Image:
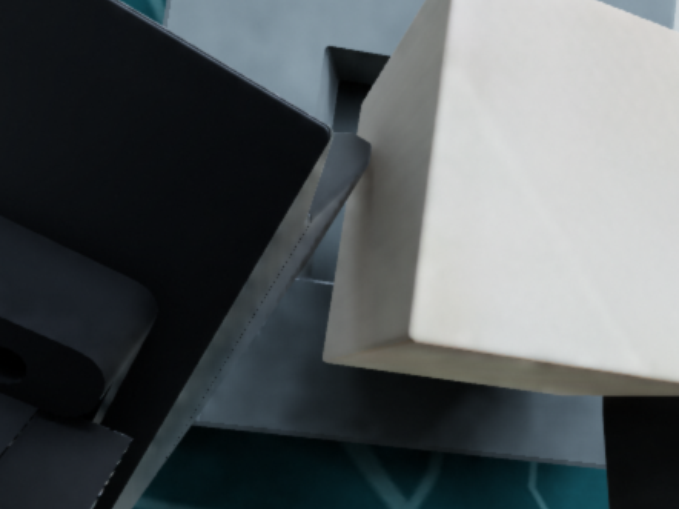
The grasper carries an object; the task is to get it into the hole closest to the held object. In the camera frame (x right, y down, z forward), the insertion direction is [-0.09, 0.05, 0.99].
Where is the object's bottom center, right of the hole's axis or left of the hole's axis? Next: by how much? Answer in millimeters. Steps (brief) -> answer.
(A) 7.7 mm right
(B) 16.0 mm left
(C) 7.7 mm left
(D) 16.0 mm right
Bottom at (464, 252), hole at (425, 178)
Gap along the axis ≈ 12.6 mm
Pushed straight in, it lands at (460, 255)
Its miss has a component of 36.0 px right
Scale that way ≈ 4.66 px/mm
Offset = 36.0 / 4.66 = 7.7 mm
=> A
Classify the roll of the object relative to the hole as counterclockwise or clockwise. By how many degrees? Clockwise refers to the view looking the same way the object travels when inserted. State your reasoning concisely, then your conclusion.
Across its bottom, its midline runs from (450, 381) to (477, 134)
Matched to the hole, that would run from (453, 382) to (475, 133)
So it's rolled about 1° clockwise
=> Clockwise, 1°
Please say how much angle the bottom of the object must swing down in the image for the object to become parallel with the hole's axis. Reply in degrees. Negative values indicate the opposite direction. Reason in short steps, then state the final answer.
Bottom at (464, 252)
50 mm back along its center line: (609, 181)
If it were straight, that would be at (491, 233)
The difference has a component of 56.4 px up in the image
At about 8.01 px/mm, that's 56.4 / 8.01 = 7.0 mm
Its top leans asin(7.0 / 50) = 8° that way, so its bottom points down in the image
=> -8
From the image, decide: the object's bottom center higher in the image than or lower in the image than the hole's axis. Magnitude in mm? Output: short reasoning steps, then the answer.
Bottom at (464, 252), hole at (425, 178)
Gap along the axis ≈ 12.6 mm
Pushed straight in, it lands at (460, 255)
Its miss has a component of 76.0 px down in the image
Scale that way ≈ 4.65 px/mm
Offset = 76.0 / 4.65 = 16.3 mm
=> Lower, 16.3 mm
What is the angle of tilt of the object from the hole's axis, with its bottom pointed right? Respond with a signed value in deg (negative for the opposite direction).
-18
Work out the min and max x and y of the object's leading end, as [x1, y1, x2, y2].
[320, 103, 579, 395]
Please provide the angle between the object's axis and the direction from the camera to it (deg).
24°
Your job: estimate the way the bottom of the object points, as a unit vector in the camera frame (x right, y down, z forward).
[-0.39, 0.19, 0.90]
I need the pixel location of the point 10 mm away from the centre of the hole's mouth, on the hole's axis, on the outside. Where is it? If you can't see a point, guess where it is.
(425, 170)
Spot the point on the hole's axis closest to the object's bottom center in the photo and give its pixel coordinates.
(425, 168)
